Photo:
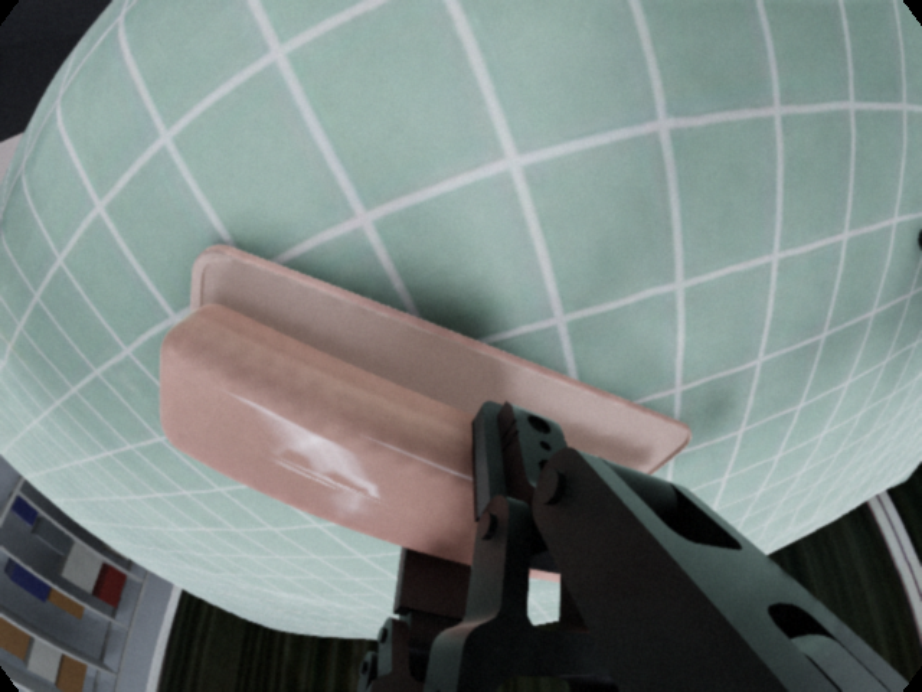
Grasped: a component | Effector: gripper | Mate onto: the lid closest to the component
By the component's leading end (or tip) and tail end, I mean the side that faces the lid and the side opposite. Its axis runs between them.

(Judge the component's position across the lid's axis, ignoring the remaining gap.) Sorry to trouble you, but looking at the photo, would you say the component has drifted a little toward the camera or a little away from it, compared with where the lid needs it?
away
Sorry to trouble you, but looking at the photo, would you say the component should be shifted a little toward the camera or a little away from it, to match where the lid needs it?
toward
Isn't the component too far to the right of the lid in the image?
No
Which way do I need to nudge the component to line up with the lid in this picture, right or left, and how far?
Right, 0.8 mm
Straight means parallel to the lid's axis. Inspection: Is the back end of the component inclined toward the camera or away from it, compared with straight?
The back end is inclined 13° toward the camera.
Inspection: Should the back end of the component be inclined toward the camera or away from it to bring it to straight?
The back end should be inclined 13° away from the camera.
